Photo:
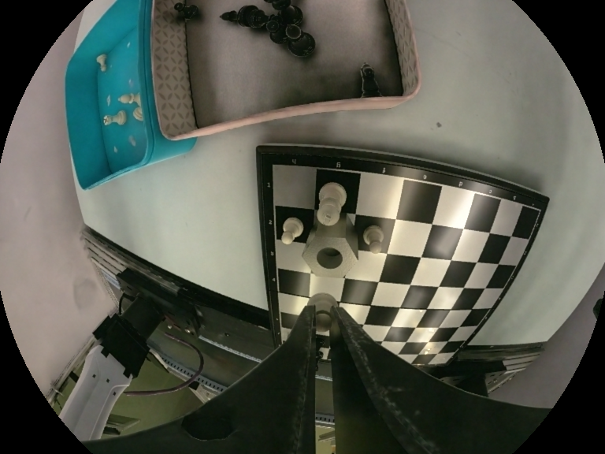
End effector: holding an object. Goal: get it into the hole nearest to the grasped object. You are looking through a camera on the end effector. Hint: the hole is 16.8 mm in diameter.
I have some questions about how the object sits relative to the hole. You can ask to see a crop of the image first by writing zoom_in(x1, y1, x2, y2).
zoom_in(220, 230, 410, 420)
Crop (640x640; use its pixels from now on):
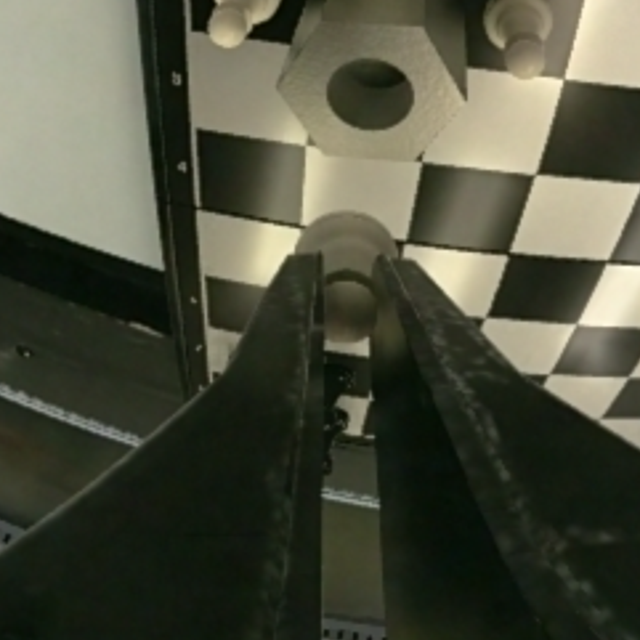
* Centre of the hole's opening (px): [370, 96]
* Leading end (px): [345, 257]
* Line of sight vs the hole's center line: 35.7°
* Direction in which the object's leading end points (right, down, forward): [0.09, 0.00, 1.00]
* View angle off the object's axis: 21.2°
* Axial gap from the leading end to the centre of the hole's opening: 37 mm
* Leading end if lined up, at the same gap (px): [344, 236]
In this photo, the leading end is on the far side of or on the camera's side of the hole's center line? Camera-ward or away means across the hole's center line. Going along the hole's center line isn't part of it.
Far side
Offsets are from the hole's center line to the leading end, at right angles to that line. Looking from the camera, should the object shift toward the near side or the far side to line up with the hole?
Near side
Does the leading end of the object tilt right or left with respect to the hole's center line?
Left
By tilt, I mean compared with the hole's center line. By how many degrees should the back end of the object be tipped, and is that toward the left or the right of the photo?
3.6°, toward the left.
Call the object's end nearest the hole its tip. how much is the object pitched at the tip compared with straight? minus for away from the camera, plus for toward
-27.8°
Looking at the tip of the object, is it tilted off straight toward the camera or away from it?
Away
